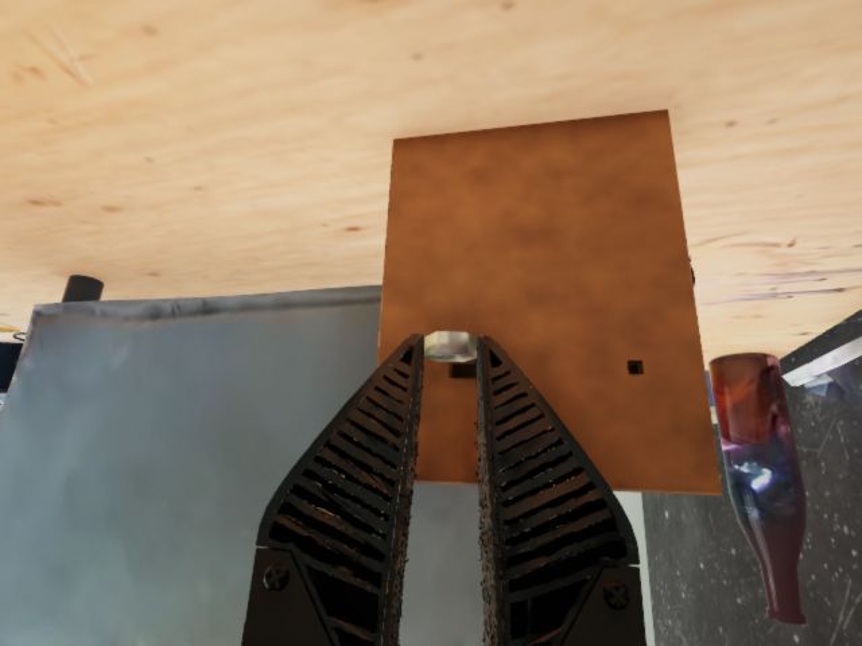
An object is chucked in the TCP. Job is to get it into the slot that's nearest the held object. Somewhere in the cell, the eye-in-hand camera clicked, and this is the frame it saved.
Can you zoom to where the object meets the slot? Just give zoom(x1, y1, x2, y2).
zoom(410, 300, 550, 440)
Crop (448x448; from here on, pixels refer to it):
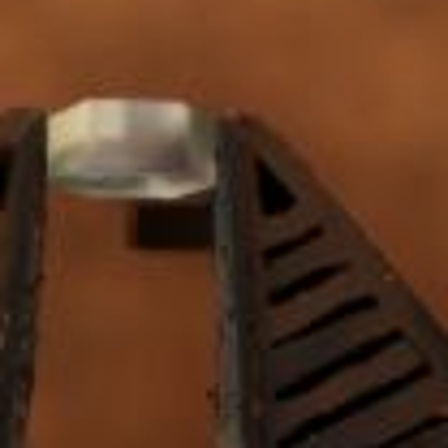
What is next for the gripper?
Swing the object's back end 10.7° left, pivoting on its leading end. Shift the object 1 mm right and 3 mm up in the image. Then push it straight in.
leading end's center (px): (130, 167)
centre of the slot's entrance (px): (194, 219)
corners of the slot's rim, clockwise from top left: (127, 190), (263, 189), (263, 248), (125, 248)
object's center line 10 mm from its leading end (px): (133, 137)
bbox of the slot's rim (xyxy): [125, 189, 263, 248]
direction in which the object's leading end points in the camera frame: [0.02, 0.28, 0.96]
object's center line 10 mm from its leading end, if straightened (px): (108, 133)
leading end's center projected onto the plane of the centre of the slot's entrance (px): (186, 252)
